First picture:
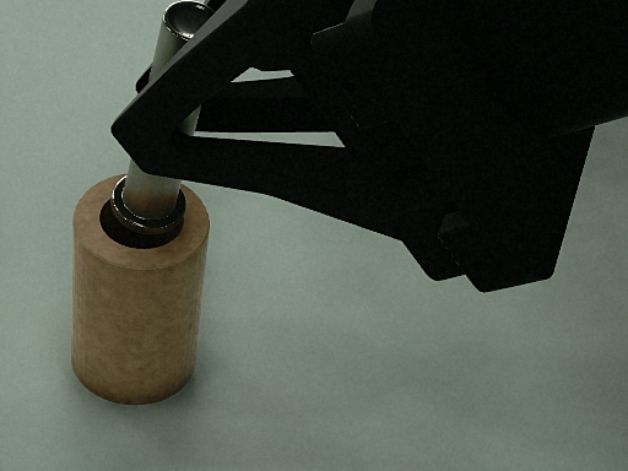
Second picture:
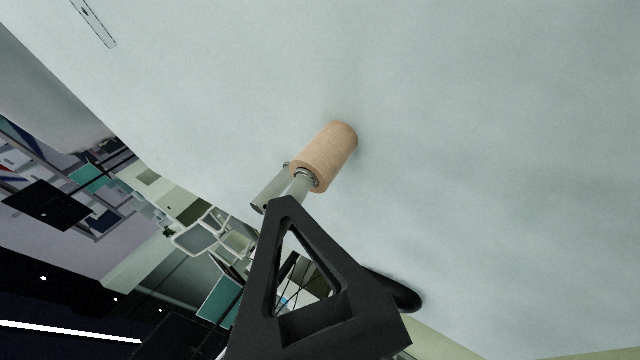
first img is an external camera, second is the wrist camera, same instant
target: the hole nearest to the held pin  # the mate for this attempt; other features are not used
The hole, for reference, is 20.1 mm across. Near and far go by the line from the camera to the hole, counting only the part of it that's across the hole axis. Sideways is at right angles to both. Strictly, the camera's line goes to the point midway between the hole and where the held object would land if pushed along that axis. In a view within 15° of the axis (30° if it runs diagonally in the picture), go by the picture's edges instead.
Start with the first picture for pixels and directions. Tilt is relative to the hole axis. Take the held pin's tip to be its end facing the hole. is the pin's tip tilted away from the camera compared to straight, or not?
yes
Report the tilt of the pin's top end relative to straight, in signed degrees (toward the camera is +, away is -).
+5°
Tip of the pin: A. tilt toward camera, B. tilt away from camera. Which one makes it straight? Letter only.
A
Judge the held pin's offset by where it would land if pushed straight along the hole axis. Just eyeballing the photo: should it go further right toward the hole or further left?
It should go further left.
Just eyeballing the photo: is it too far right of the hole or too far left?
It's too far right.
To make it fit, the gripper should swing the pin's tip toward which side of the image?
Right
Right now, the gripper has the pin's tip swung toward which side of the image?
Left
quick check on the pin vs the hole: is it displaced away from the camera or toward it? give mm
away from the camera, 3 mm
